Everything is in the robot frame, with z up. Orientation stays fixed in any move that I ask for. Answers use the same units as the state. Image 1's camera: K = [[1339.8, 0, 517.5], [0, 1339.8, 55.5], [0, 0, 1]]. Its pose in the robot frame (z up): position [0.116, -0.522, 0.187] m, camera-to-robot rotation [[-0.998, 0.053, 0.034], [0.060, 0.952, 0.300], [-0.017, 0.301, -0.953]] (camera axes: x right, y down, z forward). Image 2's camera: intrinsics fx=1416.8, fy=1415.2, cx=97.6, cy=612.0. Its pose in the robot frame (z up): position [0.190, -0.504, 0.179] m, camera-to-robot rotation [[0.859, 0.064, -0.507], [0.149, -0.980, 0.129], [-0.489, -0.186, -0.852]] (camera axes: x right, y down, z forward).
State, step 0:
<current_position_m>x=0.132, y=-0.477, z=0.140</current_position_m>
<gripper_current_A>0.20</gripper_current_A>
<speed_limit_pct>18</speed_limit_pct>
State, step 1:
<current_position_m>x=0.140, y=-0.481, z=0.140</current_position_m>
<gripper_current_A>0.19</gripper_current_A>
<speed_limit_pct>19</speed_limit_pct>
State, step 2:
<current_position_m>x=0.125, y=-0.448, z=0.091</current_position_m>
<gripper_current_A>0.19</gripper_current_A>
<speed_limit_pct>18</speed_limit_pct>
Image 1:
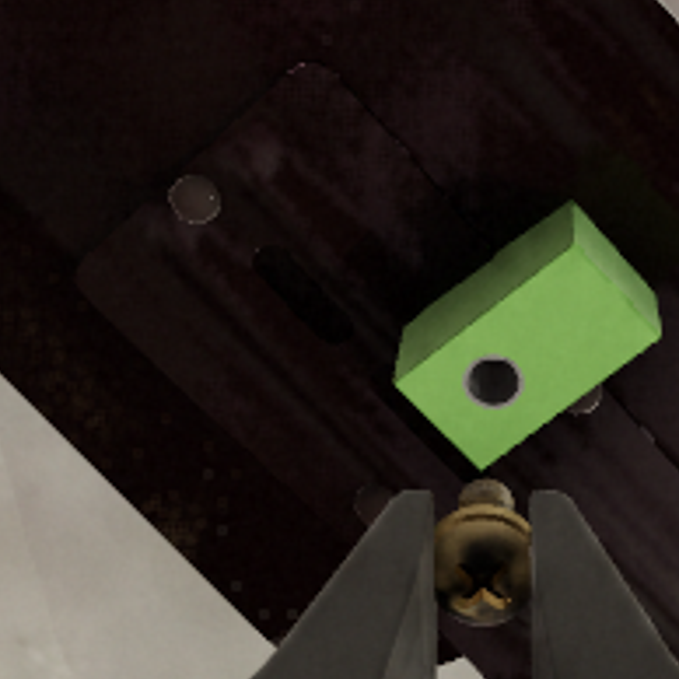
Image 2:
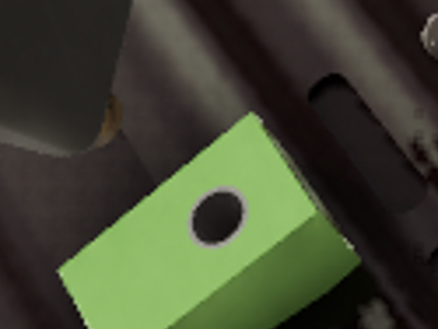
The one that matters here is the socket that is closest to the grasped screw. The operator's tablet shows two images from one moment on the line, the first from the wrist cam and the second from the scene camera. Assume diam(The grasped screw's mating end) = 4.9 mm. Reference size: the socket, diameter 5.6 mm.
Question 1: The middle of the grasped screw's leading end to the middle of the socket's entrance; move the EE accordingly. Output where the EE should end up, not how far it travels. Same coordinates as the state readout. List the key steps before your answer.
Now at x=0.125, y=-0.448, z=0.091
Move by x=0.000, y=0.002, z=-0.023
x: 0.125 + 0.000 = 0.125
y: -0.448 + 0.002 = -0.446
z: 0.091 - 0.023 = 0.068
Answer: x=0.125, y=-0.446, z=0.068
